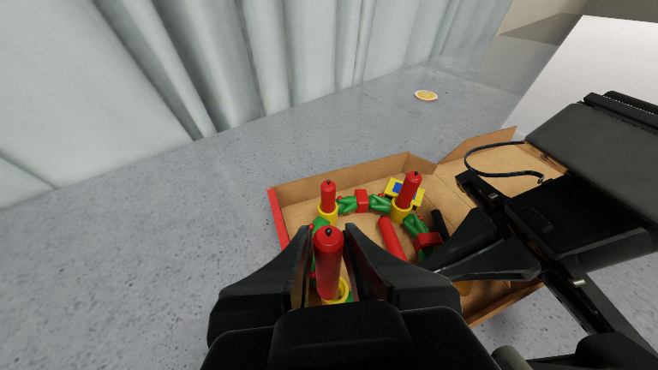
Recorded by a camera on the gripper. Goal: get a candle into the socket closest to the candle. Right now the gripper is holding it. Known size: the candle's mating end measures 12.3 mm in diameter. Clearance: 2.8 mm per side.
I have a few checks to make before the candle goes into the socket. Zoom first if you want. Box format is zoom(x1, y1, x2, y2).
zoom(280, 230, 380, 330)
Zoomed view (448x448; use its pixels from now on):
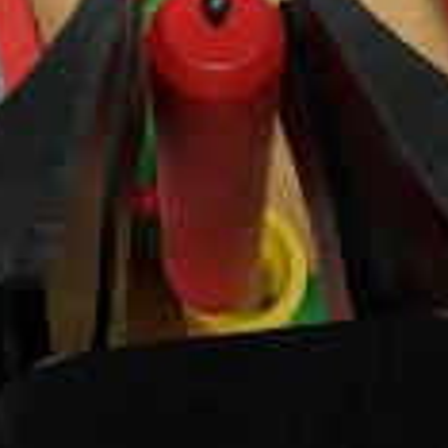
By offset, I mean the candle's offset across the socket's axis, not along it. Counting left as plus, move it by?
-6 mm
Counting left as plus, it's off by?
6 mm
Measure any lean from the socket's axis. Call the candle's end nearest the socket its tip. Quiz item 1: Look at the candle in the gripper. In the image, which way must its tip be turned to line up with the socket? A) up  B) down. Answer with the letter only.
A
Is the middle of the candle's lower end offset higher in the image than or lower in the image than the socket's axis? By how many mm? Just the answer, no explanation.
7 mm lower
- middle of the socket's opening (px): [243, 265]
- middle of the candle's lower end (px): [211, 280]
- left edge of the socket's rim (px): [195, 264]
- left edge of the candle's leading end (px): [176, 280]
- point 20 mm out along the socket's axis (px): [247, 230]
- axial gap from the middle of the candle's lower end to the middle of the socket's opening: 17 mm
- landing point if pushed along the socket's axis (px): [211, 305]
